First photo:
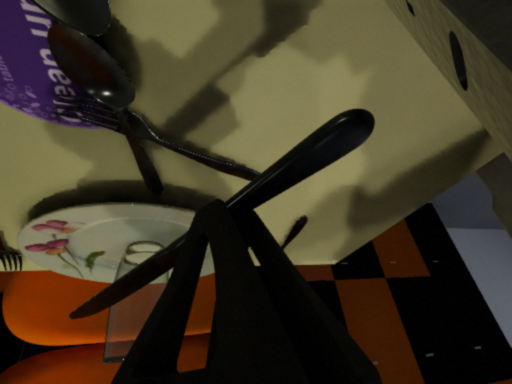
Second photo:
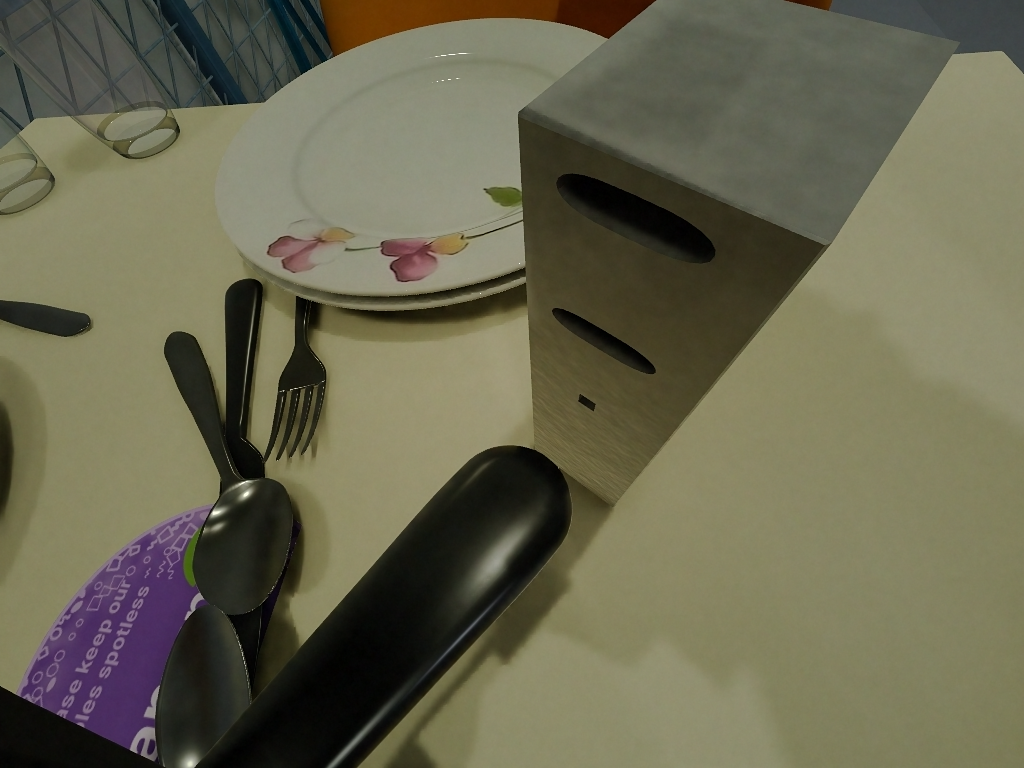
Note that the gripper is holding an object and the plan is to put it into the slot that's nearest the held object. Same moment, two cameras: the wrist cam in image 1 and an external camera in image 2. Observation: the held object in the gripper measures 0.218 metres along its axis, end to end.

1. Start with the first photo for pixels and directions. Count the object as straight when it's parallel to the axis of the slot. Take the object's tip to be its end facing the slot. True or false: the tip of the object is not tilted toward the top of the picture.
False
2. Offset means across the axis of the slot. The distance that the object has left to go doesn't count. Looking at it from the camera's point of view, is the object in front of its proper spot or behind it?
behind
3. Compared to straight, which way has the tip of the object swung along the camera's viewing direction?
Away from the camera
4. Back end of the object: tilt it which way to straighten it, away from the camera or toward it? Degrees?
Away from the camera, 5°
